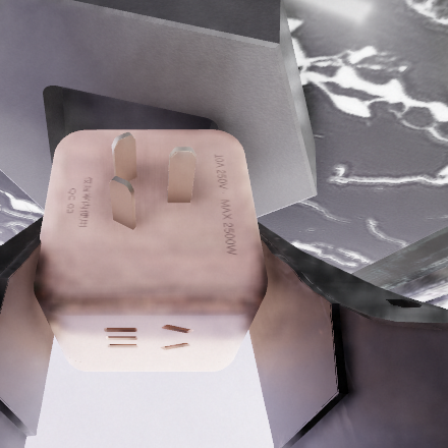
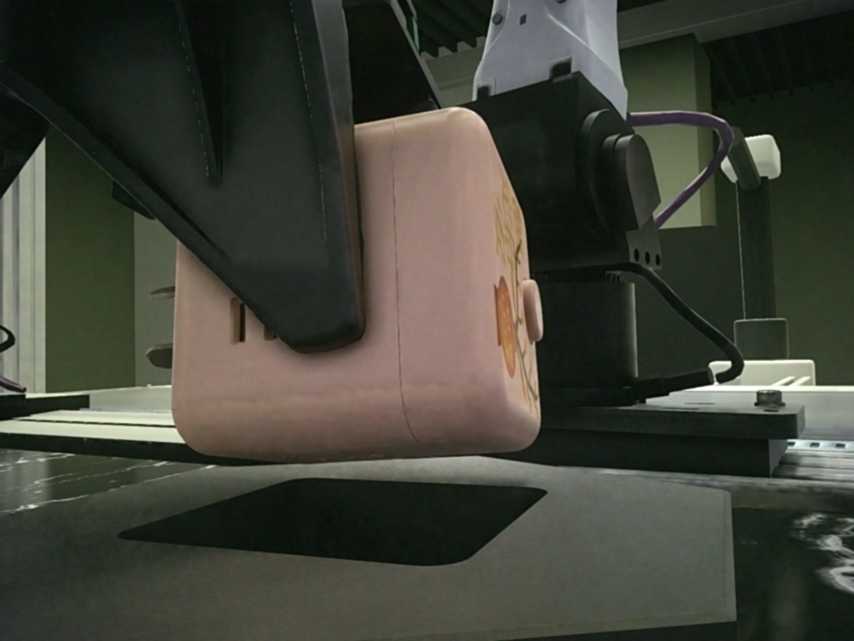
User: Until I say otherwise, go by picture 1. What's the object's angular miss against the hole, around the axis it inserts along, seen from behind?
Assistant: 6.8 degrees counterclockwise
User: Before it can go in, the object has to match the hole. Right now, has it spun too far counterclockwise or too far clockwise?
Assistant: counterclockwise
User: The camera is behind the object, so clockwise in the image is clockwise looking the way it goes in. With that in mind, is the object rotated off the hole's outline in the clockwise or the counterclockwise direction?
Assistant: It's rotated off in the counterclockwise direction.
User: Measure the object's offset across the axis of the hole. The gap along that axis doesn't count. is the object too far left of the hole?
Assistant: no
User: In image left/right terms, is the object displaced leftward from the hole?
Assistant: No
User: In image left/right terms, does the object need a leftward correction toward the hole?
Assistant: Yes
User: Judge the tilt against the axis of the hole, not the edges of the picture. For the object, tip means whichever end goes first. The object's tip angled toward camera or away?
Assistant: away
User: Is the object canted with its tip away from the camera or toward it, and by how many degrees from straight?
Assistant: Tip away from the camera, 5.8°
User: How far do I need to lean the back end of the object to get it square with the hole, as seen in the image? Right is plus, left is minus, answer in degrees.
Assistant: -9.9°
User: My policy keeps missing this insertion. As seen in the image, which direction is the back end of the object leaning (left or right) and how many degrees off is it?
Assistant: Right, 9.9 degrees
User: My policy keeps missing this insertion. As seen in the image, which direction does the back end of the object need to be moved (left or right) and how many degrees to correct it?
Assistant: Left, 9.9 degrees
